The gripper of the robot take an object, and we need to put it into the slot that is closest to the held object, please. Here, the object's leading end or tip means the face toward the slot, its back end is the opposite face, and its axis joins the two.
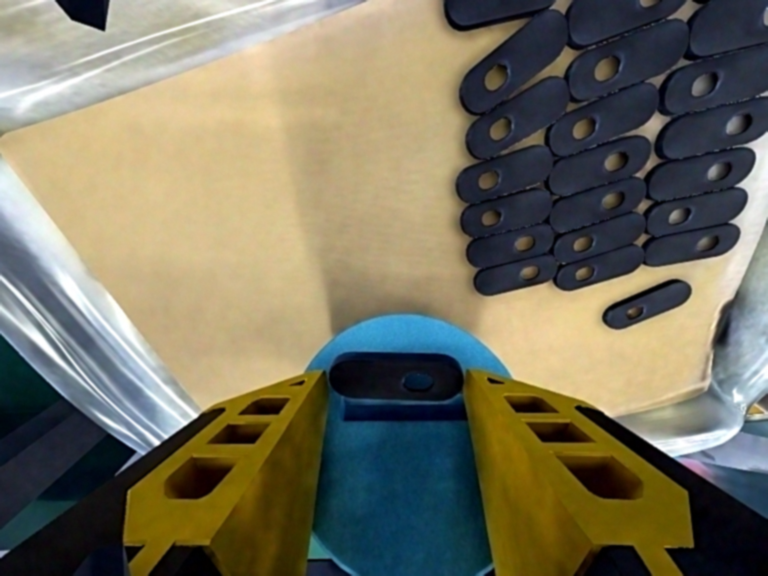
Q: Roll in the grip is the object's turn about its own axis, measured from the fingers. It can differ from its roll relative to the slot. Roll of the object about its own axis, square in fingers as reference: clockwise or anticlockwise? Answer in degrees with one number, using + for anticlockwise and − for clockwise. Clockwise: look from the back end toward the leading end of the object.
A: -1
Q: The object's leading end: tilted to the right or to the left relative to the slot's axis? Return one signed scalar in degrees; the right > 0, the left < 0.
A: +1
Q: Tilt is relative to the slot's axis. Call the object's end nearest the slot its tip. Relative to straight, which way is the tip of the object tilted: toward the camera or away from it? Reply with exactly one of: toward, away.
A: toward
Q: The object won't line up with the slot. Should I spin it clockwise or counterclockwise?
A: Spin it 2° counterclockwise.
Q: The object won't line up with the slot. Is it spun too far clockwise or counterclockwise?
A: It's spun 2° too far clockwise.
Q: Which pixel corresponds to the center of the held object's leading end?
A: [395, 397]
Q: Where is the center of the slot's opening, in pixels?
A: [406, 407]
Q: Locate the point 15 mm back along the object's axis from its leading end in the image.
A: [395, 367]
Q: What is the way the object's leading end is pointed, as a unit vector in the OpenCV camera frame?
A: [0.02, 0.91, 0.42]
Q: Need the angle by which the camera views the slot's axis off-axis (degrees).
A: 19°
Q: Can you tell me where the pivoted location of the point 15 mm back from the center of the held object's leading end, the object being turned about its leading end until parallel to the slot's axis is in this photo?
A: [395, 380]
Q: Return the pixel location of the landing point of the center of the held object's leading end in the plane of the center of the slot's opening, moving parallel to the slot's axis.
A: [395, 406]
